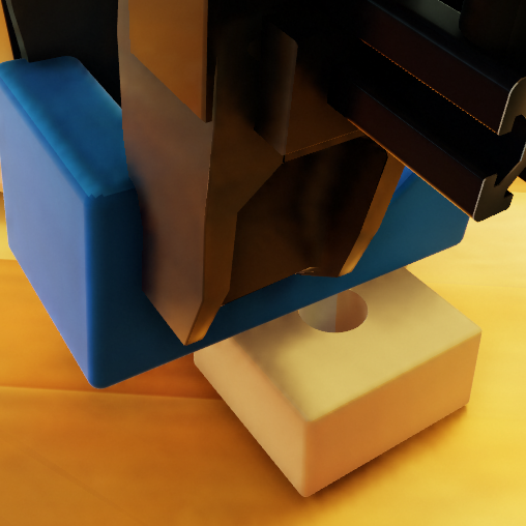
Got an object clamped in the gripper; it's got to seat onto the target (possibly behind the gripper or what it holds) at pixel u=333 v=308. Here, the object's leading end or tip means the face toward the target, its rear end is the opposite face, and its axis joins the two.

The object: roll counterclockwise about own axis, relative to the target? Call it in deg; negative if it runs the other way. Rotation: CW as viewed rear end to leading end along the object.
-0.8
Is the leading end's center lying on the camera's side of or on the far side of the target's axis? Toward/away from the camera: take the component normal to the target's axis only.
far side
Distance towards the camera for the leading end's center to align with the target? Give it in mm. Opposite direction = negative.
9.3
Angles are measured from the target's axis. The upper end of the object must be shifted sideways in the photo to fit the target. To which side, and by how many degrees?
Left, 6.0°
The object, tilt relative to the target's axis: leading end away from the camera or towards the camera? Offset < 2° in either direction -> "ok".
away
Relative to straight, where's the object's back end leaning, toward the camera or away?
It's leaning toward the camera.
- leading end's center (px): (248, 247)
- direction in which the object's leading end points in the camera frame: [-0.13, 0.80, 0.59]
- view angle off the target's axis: 49.3°
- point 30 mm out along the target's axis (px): (344, 115)
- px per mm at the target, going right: 7.2
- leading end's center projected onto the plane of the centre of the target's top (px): (248, 264)
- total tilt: 7.3°
